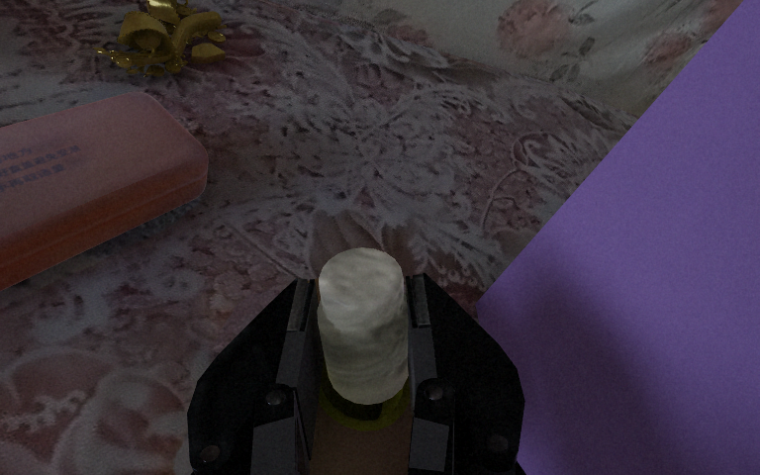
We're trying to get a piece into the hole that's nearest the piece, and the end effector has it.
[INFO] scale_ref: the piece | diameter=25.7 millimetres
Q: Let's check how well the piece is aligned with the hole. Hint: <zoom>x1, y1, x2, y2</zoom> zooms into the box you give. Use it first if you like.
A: <zoom>230, 175, 530, 475</zoom>
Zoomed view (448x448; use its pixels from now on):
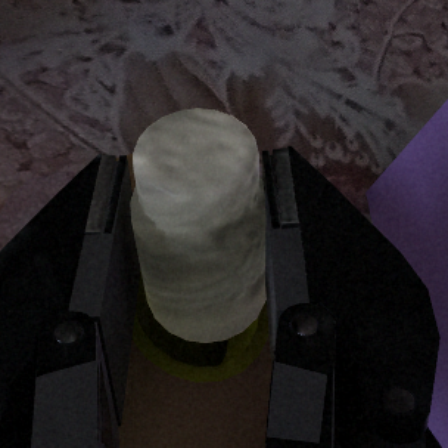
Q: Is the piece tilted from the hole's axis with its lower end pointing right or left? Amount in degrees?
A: 24° right
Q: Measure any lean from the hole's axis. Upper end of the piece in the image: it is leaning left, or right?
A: left
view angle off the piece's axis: 32°
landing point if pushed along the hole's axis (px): (199, 298)
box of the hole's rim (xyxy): [132, 235, 258, 366]
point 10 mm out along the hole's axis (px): (214, 279)
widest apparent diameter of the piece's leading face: 120 px
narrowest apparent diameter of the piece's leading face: 105 px
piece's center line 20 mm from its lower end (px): (202, 232)
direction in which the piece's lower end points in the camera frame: [0.03, 0.74, 0.67]
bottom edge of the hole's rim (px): (195, 366)
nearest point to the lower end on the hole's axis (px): (205, 288)
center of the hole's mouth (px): (197, 297)
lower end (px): (207, 289)
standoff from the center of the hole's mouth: 5.2 mm
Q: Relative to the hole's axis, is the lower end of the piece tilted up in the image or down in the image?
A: down
